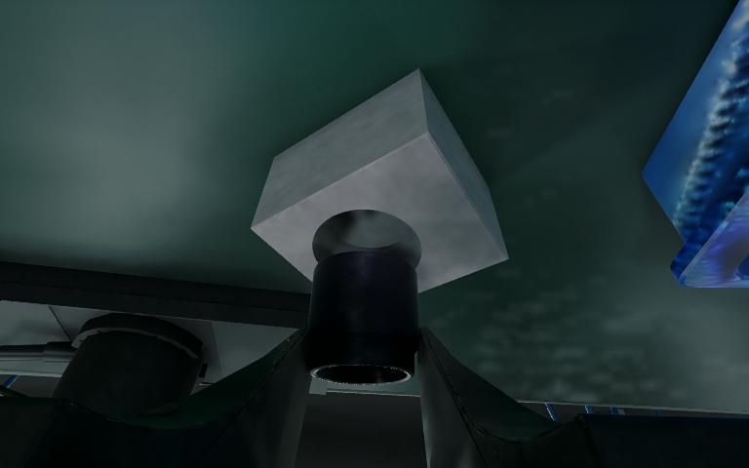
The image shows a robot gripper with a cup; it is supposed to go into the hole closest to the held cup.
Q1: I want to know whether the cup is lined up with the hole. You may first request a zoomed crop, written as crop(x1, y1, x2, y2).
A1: crop(190, 150, 480, 440)
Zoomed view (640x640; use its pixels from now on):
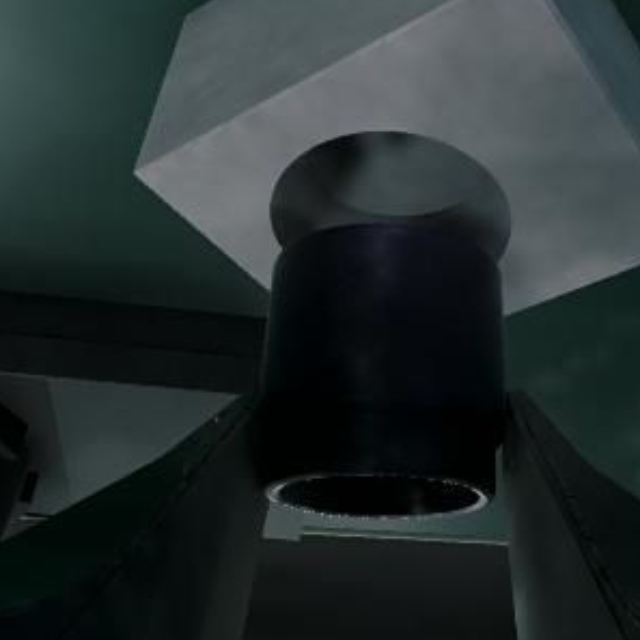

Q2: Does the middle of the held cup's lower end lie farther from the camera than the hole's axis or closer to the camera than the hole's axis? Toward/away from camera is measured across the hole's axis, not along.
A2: Farther

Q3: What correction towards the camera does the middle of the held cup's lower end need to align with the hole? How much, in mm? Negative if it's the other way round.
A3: 6

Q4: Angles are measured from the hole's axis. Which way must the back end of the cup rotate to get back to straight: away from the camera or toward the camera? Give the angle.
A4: Toward the camera, 17°

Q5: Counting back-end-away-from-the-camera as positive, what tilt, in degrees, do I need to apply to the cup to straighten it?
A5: -17 degrees
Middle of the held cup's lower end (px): (388,272)
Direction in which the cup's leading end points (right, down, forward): [0.02, -0.87, 0.50]
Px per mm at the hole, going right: 6.1
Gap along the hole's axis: 5 mm
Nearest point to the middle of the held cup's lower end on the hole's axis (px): (390,248)
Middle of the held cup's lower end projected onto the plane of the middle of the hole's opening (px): (389,248)
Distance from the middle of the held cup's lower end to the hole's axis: 6 mm
